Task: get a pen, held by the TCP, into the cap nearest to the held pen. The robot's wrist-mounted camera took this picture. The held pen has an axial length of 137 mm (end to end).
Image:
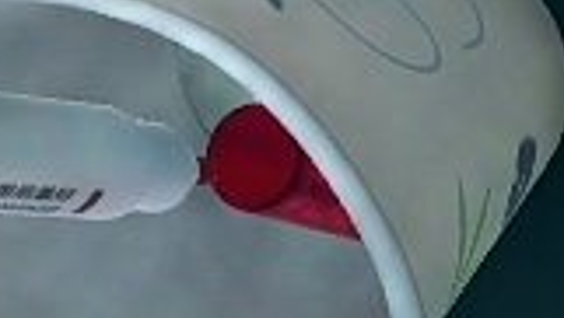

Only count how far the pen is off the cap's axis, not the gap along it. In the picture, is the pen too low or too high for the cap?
It's too low in the picture.
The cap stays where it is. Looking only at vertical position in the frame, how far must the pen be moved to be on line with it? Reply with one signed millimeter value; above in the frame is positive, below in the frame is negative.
+3.6 mm
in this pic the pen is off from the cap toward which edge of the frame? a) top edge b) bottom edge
b
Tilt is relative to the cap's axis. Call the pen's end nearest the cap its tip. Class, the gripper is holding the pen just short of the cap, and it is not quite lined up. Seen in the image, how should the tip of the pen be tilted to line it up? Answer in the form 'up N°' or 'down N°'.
down 5°
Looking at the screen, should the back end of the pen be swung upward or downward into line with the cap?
upward
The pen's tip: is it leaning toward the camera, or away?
away
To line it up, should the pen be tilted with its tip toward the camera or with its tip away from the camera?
Tilt it 12° with its tip toward the camera.
